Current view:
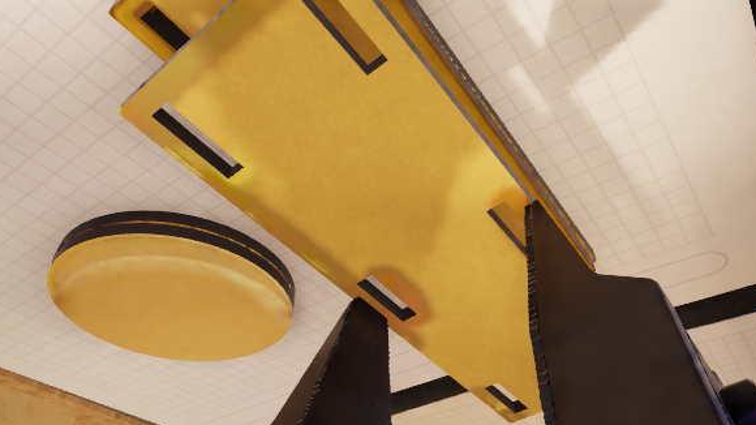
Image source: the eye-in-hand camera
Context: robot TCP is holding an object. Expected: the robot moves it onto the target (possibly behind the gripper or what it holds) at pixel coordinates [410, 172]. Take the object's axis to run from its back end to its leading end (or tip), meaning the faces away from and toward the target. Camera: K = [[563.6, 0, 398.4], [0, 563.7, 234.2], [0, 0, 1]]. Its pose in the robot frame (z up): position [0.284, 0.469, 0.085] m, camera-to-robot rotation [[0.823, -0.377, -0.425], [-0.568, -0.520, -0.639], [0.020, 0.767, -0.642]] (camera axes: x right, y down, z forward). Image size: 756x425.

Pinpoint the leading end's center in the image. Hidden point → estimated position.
(447, 254)

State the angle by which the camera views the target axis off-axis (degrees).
43.9

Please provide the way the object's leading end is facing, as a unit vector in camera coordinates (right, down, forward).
[-0.02, -0.67, 0.74]

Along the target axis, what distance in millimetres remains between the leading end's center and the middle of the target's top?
16.3 mm

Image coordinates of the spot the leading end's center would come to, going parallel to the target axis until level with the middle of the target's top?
(440, 187)

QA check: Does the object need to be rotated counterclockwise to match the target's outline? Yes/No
No

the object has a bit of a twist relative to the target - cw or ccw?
ccw

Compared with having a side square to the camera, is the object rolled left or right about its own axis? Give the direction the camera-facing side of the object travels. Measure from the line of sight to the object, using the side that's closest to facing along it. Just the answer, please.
Left

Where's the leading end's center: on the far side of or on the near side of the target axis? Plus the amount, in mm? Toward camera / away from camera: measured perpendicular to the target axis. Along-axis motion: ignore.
4.4 mm to the far side

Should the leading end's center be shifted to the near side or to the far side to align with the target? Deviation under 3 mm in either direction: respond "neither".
Near side

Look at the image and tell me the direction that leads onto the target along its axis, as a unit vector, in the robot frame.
[0.00, 0.00, -1.00]

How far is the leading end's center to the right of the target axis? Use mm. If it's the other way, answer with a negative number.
5.6

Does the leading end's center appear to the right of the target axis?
Yes

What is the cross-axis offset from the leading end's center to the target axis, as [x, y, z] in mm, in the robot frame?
[-2.7, 6.6, 0.0]

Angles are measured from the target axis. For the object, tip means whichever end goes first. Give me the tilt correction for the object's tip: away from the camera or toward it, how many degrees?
Toward the camera, 7.7°

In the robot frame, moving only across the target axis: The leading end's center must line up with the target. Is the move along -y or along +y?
+y

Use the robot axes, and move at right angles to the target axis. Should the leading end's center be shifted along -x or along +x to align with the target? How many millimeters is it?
2.7 mm -x

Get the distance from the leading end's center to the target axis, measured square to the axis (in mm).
7.1
